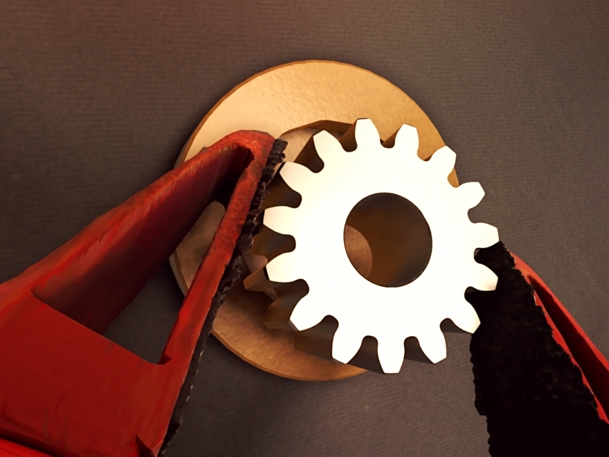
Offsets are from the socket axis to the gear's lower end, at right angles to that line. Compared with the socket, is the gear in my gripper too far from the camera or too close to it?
It's too close to the camera.
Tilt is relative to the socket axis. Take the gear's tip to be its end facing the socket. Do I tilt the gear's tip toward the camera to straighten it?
Yes.
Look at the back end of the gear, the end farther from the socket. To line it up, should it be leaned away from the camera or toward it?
Away
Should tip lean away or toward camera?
toward
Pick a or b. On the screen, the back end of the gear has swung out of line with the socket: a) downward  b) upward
b
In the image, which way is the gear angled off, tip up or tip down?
Tip down
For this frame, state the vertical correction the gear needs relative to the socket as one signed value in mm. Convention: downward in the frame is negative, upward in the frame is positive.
+8 mm
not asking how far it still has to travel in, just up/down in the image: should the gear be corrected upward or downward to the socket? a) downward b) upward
b
